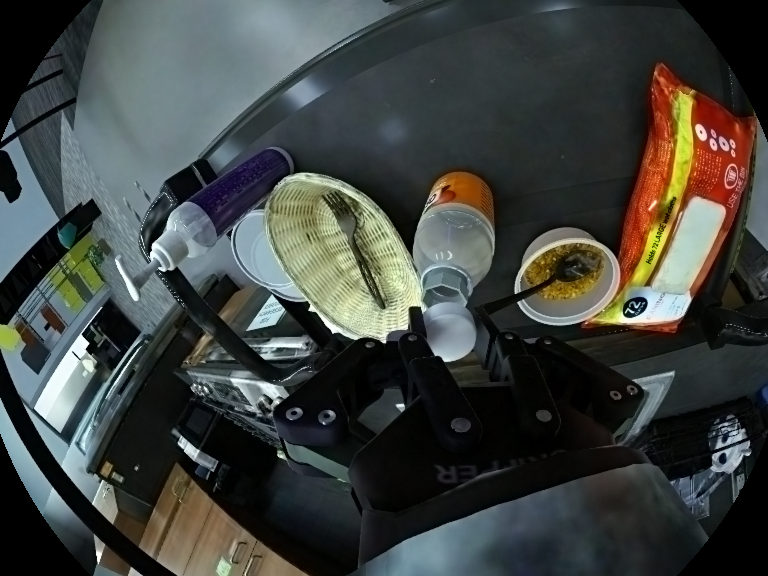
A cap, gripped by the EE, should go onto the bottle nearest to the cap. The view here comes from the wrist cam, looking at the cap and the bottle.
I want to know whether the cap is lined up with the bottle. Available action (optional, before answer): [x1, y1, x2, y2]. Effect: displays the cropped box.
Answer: [390, 260, 510, 380]
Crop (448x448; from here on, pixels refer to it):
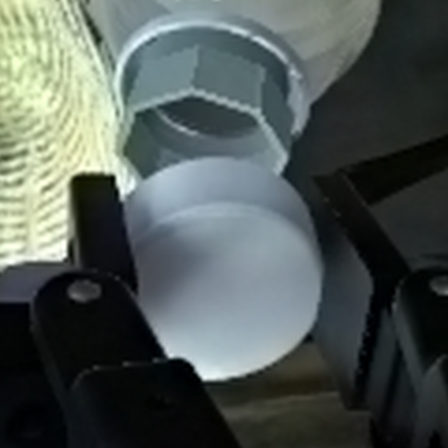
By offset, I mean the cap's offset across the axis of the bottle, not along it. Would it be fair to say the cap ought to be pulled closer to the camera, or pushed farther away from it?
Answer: pulled
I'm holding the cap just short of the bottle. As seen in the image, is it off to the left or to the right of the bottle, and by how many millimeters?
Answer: To the right, 4.0 mm
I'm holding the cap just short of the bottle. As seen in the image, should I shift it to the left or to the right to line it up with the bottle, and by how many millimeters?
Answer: To the left, 4.0 mm
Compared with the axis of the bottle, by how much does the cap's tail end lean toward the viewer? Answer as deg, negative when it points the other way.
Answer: 17
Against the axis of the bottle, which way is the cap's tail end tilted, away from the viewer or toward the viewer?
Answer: Toward
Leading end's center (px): (209, 247)
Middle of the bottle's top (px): (200, 155)
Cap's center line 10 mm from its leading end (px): (215, 285)
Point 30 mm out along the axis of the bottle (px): (171, 306)
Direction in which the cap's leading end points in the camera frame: [0.09, -0.47, 0.88]
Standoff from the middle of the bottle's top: 10.2 mm
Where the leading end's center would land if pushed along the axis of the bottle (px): (217, 200)
